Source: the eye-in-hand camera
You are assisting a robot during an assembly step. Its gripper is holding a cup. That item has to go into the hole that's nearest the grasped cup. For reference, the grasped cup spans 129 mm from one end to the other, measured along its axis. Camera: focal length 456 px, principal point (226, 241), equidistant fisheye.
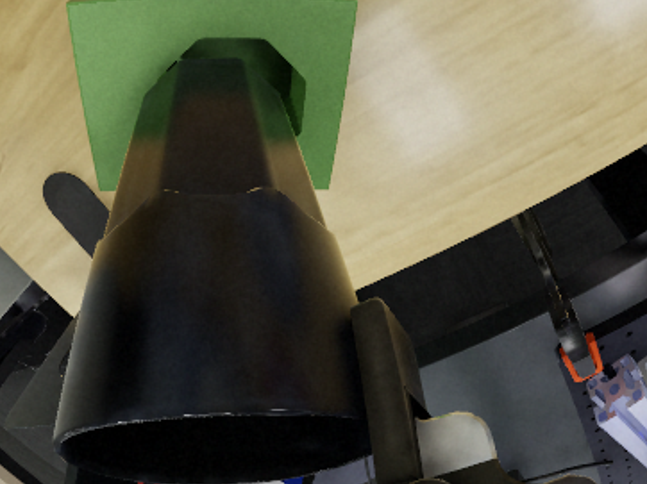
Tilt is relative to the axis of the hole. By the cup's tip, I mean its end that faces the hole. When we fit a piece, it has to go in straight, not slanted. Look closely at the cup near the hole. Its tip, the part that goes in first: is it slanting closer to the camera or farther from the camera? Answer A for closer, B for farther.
A

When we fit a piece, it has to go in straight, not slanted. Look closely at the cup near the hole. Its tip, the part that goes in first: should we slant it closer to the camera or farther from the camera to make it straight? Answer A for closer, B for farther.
B

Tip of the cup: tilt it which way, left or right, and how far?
2° to the right

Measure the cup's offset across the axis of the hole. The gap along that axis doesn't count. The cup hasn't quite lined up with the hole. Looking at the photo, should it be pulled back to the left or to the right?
It should be pulled back to the right.
